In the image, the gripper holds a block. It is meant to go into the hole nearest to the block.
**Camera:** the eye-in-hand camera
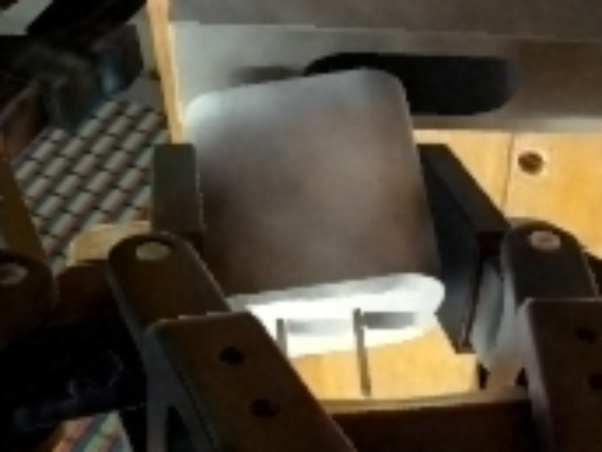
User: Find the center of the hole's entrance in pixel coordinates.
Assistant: (411, 86)

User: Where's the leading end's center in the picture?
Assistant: (295, 123)

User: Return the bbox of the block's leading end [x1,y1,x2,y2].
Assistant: [182, 68, 404, 171]

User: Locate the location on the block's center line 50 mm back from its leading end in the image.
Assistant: (323, 369)

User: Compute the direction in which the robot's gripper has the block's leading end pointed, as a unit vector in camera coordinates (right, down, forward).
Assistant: [-0.03, -0.78, 0.62]

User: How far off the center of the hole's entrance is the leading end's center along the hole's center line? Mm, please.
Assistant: 7.3 mm

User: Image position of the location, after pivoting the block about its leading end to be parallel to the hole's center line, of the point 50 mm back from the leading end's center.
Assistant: (292, 388)

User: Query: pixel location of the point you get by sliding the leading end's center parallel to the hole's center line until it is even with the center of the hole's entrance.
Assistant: (295, 88)

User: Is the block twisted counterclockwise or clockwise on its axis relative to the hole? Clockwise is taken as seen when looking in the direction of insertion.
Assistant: Counterclockwise

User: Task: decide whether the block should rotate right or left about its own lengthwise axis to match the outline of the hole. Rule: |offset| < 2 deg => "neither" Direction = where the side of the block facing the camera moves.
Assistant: Right

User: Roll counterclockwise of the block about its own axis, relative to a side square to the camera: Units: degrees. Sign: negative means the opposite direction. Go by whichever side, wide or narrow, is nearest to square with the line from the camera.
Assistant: 2

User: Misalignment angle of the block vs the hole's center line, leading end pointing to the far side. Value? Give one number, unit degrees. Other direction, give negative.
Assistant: 15

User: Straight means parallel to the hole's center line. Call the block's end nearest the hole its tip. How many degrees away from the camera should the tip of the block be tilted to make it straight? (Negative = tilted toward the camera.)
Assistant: -15°

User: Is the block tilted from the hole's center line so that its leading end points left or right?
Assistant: Left

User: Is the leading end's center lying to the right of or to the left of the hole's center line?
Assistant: Left

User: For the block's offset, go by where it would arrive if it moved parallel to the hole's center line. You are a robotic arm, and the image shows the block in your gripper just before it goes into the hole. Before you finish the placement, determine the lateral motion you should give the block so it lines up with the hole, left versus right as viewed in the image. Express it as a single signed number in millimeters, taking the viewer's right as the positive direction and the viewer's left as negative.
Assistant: +22.5 mm

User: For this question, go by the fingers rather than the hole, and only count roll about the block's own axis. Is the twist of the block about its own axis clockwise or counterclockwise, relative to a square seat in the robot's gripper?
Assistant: Counterclockwise

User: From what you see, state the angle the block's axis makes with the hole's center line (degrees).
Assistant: 16 deg

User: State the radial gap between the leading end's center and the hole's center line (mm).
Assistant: 22.5 mm
